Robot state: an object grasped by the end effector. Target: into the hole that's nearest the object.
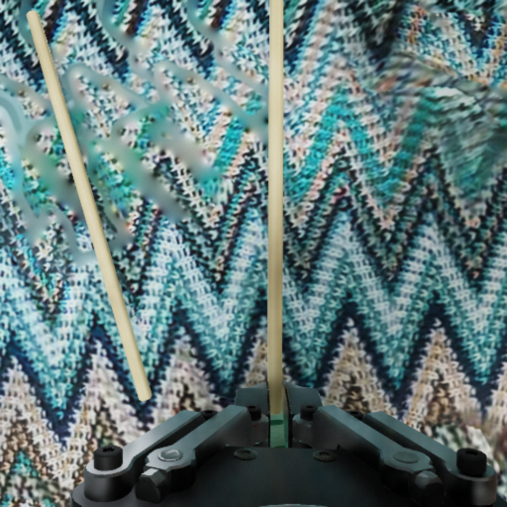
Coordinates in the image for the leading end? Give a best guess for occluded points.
(274, 413)
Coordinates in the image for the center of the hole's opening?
(275, 422)
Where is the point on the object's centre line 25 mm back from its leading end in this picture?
(274, 354)
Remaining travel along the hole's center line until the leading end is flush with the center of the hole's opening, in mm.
4.7 mm
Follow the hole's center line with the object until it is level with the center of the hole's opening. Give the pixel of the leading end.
(275, 424)
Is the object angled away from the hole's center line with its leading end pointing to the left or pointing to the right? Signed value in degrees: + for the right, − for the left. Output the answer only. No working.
-4.8
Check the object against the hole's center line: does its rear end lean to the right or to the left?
right
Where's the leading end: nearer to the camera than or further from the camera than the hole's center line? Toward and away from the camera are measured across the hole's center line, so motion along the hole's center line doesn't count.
nearer
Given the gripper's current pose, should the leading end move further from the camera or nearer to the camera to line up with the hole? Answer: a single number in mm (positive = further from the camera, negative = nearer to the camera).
3.2
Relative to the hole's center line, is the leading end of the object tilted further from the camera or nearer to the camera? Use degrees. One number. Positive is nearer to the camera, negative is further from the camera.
3.3
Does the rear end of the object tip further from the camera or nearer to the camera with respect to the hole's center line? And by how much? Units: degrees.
3.3 degrees further
